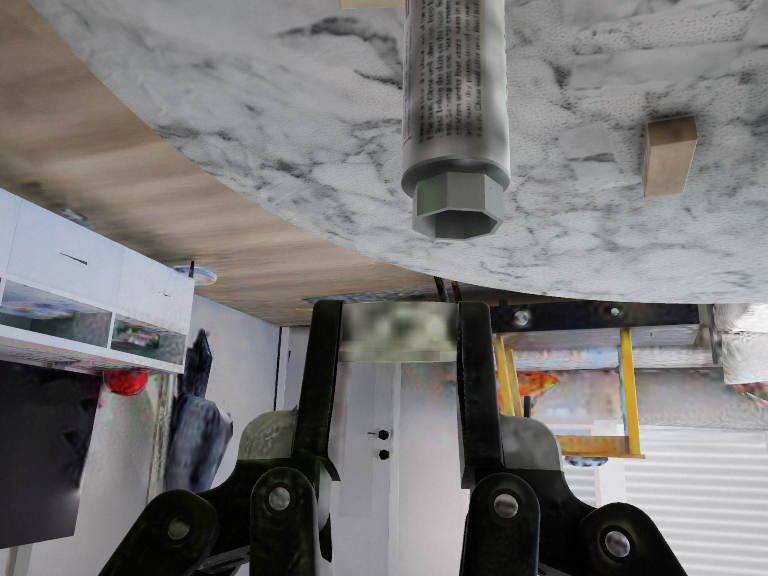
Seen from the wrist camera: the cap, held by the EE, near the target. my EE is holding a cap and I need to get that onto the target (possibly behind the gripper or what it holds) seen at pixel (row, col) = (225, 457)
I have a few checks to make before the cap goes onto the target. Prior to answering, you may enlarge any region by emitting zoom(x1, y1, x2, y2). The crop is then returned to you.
zoom(210, 20, 590, 400)
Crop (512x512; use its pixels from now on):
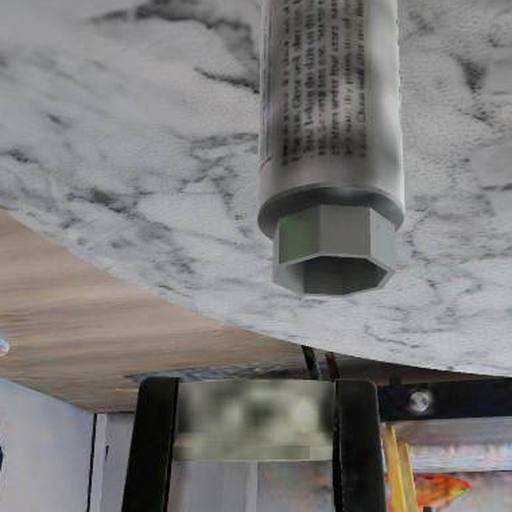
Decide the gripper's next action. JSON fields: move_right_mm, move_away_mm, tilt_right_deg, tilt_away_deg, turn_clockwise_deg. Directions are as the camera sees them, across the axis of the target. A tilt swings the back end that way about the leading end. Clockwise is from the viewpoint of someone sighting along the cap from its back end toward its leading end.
{"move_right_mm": 14.0, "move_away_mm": 7.3, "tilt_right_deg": -1, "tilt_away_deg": -10, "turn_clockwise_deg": 0}
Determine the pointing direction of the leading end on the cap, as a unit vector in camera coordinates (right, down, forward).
[0.00, -1.00, 0.09]
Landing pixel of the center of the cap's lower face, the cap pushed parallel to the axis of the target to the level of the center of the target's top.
(258,262)
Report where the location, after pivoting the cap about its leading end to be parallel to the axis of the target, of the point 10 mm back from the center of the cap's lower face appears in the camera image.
(254,440)
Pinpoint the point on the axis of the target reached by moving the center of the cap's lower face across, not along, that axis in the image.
(333,394)
